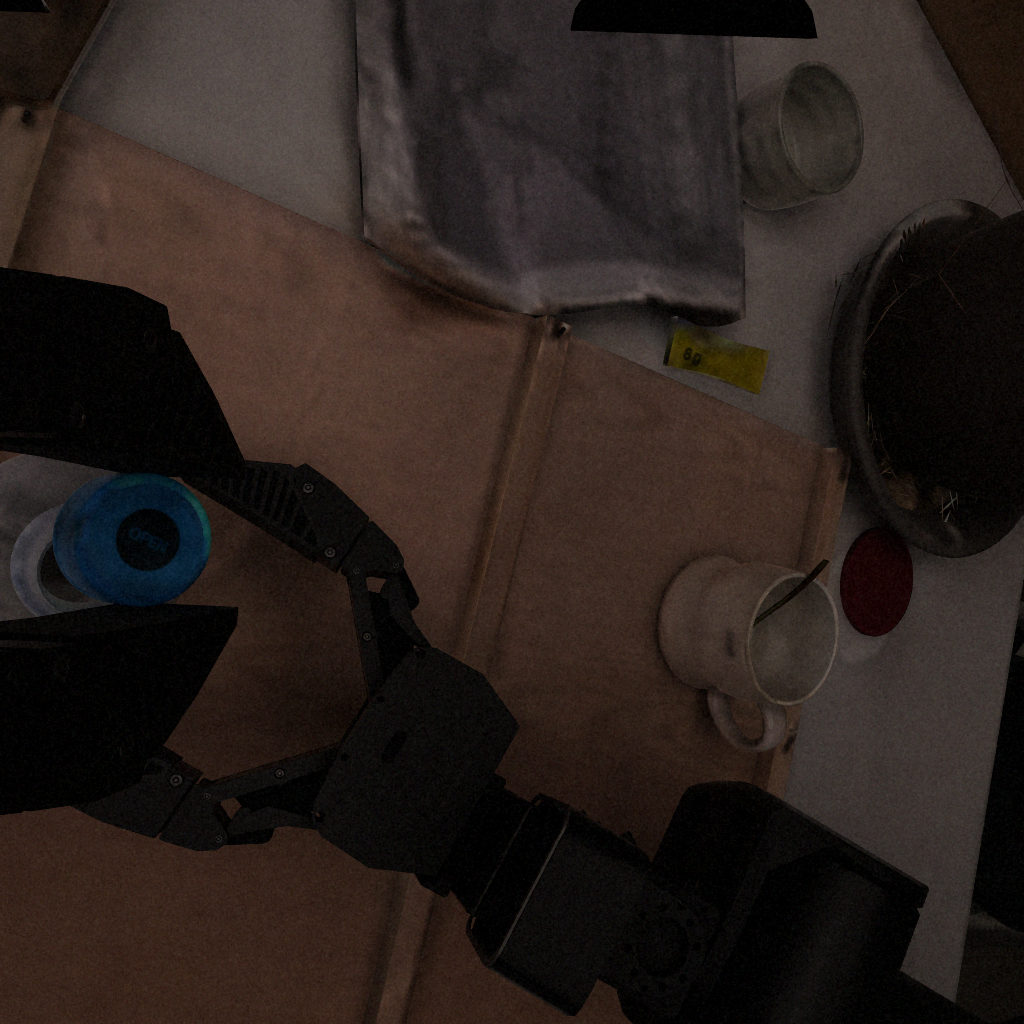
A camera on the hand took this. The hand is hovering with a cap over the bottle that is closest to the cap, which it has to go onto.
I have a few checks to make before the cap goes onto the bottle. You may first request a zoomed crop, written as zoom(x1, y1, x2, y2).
zoom(0, 360, 290, 650)
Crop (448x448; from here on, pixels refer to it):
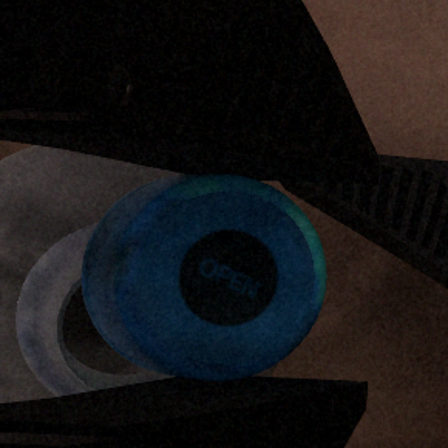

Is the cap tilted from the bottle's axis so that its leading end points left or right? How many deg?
10.7 degrees left

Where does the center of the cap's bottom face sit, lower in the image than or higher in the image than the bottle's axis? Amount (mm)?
9 mm higher

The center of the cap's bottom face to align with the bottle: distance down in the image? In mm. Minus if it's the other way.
+9

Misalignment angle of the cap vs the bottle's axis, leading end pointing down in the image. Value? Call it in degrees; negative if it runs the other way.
+2.1

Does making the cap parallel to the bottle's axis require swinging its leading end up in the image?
Yes
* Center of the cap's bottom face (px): [190, 275]
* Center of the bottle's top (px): [139, 326]
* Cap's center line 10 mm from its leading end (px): [212, 276]
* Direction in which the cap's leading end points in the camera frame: [-0.67, 0.00, 0.74]
